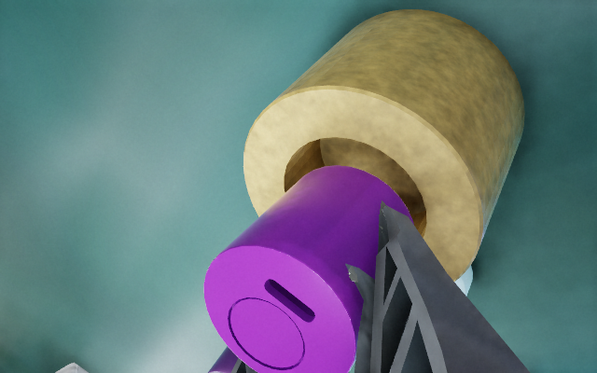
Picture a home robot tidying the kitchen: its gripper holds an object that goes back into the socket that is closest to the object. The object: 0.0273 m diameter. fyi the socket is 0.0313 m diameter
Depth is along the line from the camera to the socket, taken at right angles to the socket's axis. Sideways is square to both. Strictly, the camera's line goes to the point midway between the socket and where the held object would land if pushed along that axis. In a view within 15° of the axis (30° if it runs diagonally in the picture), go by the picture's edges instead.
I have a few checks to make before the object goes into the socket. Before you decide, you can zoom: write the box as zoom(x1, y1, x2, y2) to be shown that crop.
zoom(110, 13, 470, 373)
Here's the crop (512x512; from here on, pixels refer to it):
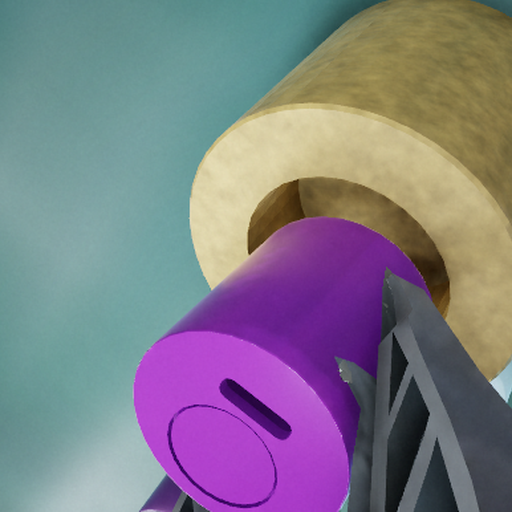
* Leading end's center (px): (340, 305)
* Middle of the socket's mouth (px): (343, 272)
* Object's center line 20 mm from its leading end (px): (275, 386)
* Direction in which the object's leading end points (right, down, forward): [0.46, -0.43, 0.78]
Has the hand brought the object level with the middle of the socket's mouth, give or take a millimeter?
No
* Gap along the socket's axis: 5.6 mm
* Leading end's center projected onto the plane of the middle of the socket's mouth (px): (355, 282)
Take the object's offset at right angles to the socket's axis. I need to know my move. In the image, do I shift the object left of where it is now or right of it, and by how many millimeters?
Left of it, 2.3 mm
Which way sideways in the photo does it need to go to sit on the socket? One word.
left
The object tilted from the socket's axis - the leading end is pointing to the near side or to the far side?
Far side
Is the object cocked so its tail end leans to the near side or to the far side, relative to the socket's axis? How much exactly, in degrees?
8° to the near side
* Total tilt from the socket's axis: 8°
